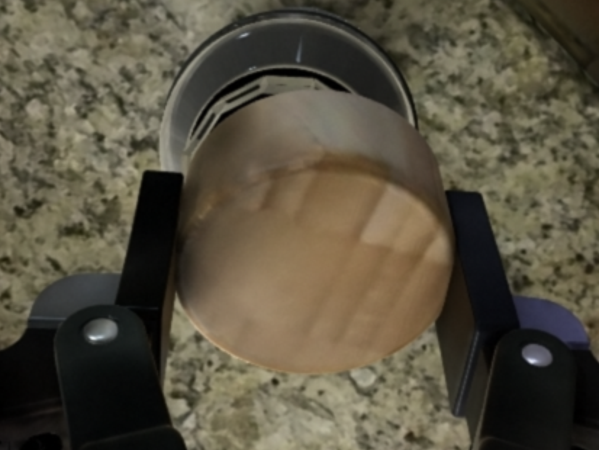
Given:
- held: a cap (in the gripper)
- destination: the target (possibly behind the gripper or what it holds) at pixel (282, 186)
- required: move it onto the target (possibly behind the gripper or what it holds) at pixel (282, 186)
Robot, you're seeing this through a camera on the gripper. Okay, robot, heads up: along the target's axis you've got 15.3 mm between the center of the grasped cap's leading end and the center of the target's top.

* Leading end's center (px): [314, 197]
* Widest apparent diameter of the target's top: 205 px
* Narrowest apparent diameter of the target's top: 199 px
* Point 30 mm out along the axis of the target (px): [275, 219]
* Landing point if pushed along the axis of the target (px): [314, 182]
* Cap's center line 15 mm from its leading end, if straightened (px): [314, 215]
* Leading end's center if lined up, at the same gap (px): [279, 201]

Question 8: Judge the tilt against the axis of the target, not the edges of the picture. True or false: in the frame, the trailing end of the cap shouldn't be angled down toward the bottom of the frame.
True

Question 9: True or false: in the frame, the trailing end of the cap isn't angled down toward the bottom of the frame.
False

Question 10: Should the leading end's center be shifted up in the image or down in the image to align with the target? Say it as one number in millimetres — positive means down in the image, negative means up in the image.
0.7

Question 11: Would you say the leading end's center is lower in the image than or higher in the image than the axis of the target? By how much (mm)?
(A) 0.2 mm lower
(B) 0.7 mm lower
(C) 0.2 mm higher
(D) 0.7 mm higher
D

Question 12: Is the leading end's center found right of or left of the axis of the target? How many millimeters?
Right, 6.8 mm

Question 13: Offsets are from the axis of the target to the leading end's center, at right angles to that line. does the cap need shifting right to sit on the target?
no
